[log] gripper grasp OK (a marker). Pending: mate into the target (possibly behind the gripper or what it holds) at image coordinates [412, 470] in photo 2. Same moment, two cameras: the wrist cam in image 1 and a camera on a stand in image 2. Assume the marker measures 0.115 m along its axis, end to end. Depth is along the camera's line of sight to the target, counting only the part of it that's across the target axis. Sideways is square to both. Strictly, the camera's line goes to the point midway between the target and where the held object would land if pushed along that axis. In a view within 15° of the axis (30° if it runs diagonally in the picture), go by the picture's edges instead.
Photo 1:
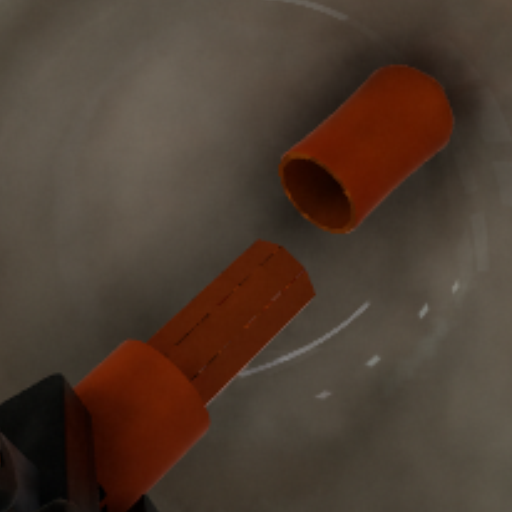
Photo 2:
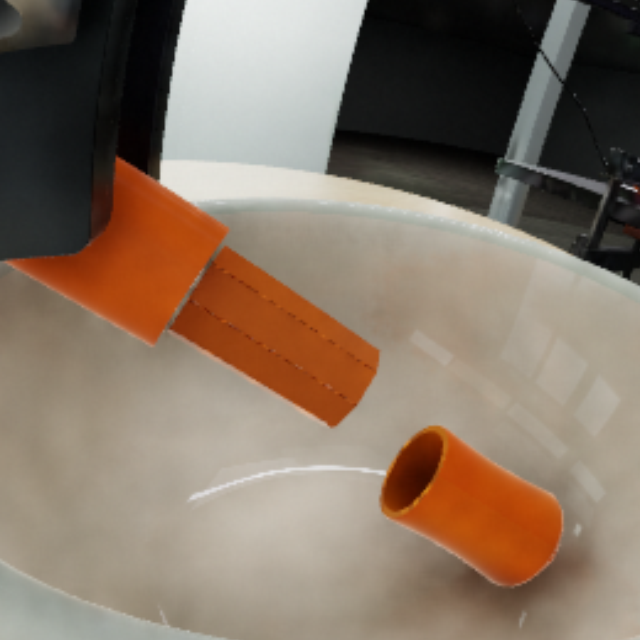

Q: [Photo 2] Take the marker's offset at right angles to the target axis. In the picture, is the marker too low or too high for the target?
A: It's too high in the picture.

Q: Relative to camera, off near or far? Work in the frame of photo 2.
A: Near

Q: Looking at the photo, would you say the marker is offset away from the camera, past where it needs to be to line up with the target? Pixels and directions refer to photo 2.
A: No

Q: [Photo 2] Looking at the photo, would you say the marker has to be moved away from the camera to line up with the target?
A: Yes
